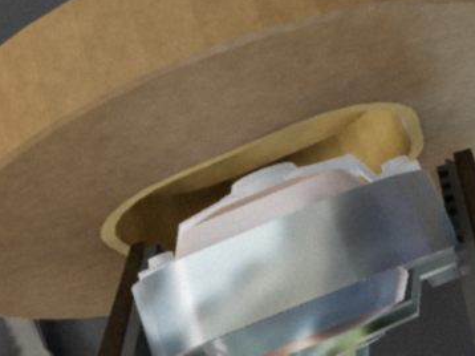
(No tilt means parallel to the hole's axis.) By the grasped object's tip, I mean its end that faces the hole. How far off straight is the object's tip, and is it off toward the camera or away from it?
10°, toward the camera
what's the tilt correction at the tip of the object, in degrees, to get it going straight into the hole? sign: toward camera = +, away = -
-10°
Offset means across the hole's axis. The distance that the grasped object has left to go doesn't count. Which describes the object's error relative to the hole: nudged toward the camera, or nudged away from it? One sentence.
It's nudged toward the camera.
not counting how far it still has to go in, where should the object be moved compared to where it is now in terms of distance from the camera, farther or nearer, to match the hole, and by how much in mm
farther, 16 mm
